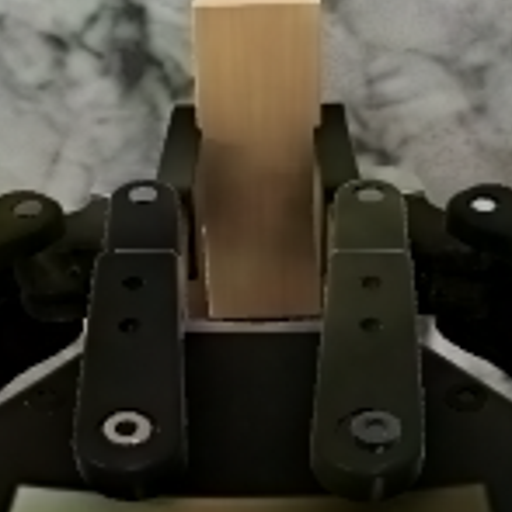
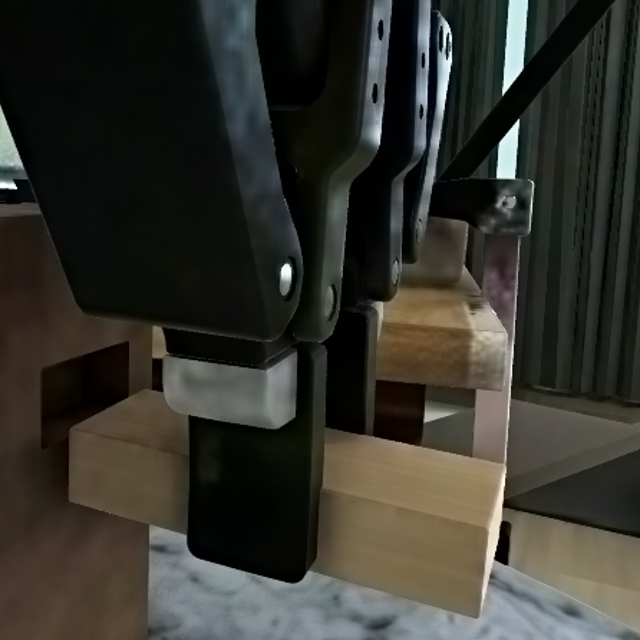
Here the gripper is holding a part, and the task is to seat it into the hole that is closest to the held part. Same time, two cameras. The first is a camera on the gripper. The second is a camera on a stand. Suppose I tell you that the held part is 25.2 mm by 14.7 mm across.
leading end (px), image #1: (264, 300)
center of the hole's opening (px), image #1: (261, 342)
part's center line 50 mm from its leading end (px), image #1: (259, 110)
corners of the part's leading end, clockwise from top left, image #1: (212, 283), (315, 281), (320, 316), (209, 319)
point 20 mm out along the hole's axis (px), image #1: (264, 275)
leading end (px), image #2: (108, 440)
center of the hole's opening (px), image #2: (88, 391)
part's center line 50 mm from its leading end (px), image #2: (346, 499)
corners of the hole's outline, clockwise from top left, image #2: (40, 368), (129, 340), (128, 410), (40, 450)
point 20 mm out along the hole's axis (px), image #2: (170, 408)
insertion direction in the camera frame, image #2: [-0.90, -0.08, 0.42]
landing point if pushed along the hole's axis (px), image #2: (86, 435)
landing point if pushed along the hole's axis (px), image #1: (263, 317)
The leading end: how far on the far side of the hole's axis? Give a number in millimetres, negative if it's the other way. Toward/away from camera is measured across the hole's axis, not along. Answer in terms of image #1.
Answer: 9.2
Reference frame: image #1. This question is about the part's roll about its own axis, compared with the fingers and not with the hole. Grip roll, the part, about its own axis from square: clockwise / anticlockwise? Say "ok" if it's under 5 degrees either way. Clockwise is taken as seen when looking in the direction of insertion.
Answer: ok
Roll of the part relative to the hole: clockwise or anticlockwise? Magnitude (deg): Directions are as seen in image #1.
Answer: anticlockwise, 1 degree
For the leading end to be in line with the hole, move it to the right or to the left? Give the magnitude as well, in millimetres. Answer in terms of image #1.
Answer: left, 0.3 mm
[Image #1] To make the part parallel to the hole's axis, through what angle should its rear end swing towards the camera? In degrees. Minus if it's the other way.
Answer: 2
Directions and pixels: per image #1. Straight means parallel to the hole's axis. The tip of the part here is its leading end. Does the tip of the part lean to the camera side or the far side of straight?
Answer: It leans to the camera side, by 2°.
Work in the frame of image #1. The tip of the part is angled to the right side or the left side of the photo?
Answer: It is angled to the right side.
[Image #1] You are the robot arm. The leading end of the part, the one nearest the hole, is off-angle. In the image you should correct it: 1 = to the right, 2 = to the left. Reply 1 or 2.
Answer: 2
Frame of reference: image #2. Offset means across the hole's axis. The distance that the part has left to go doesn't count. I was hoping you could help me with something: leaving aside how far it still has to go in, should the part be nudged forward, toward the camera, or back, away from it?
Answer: forward
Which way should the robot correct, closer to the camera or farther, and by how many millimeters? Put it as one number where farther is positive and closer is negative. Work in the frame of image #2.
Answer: -3.5 mm
